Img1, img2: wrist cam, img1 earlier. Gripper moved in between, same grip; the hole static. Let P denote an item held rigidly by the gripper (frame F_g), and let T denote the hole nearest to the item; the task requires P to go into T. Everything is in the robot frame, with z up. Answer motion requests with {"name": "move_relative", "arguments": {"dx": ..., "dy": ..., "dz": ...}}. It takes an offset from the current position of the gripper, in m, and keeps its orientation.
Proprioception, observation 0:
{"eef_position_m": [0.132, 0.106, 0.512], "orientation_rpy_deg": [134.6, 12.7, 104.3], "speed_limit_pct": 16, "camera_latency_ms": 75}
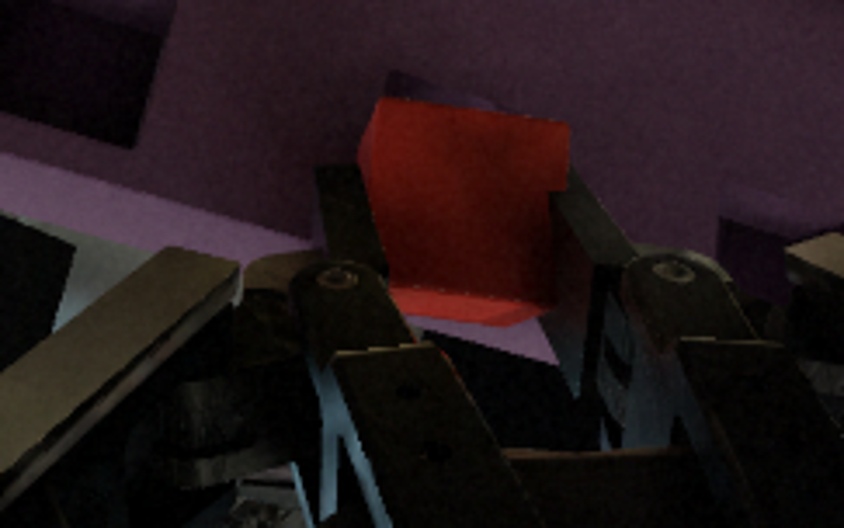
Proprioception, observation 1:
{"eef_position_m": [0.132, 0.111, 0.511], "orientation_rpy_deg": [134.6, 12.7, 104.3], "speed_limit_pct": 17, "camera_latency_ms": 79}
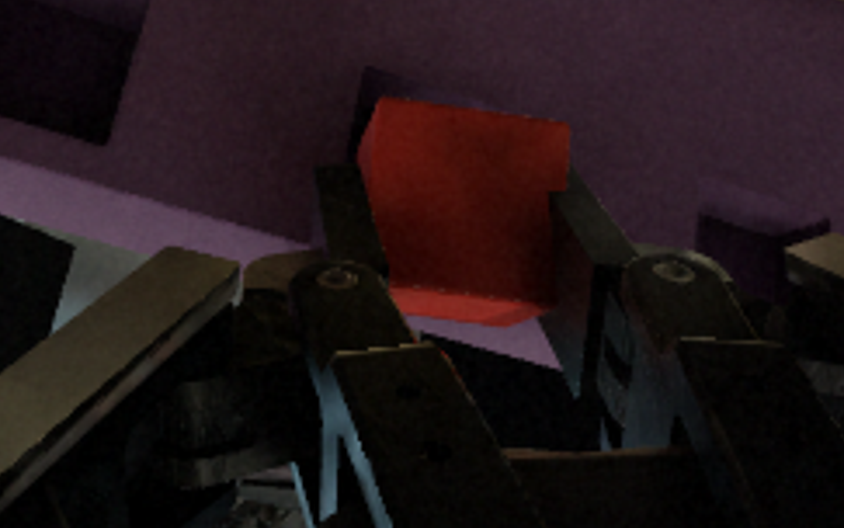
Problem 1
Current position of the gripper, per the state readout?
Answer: [0.132, 0.111, 0.511]
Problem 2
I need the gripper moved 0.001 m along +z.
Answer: {"name": "move_relative", "arguments": {"dx": 0.000, "dy": 0.000, "dz": 0.001}}
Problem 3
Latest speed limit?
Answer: 17%
